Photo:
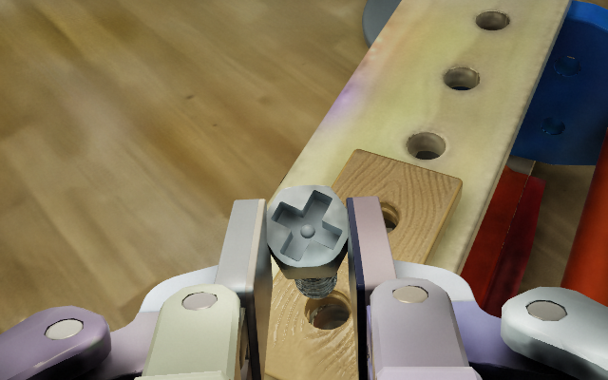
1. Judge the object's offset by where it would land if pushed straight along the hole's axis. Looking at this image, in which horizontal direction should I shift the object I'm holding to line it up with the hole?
To the right.
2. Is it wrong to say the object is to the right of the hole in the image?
Yes
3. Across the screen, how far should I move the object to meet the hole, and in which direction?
2 mm to the right
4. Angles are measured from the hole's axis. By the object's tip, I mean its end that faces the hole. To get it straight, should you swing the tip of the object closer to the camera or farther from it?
closer
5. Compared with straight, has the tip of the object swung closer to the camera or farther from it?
farther
